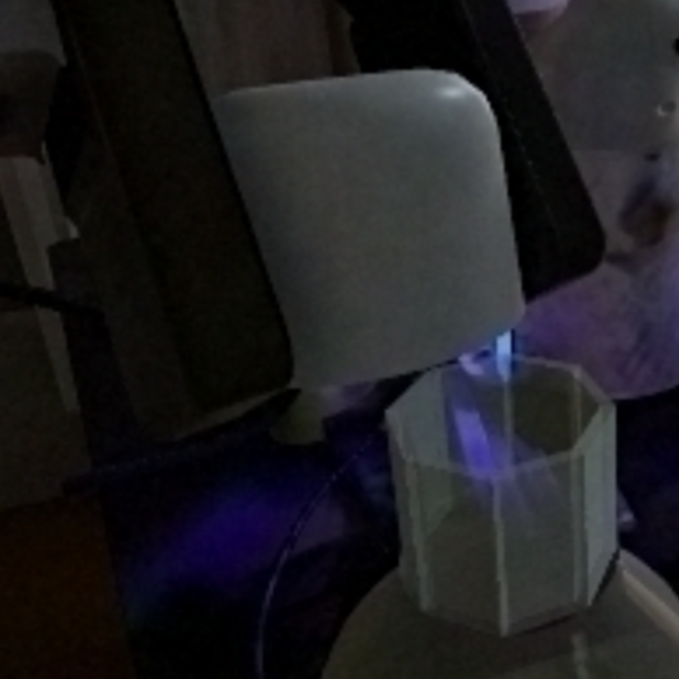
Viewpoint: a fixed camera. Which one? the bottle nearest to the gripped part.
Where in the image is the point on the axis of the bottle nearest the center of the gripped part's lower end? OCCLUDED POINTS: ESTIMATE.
(493, 314)
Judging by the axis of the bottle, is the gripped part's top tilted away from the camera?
yes
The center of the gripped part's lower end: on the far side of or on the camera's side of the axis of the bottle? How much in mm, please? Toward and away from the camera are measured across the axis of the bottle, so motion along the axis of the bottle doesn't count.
0.5 mm to the camera's side
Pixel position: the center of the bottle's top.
(500, 408)
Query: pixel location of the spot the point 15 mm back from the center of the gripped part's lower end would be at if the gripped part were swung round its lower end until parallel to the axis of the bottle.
(353, 178)
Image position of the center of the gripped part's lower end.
(373, 330)
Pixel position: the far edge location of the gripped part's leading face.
(380, 293)
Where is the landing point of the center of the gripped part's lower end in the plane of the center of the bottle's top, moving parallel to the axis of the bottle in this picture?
(386, 425)
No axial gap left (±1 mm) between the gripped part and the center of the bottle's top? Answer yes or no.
no
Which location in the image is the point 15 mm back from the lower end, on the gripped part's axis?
(347, 173)
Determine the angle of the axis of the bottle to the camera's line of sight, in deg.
58
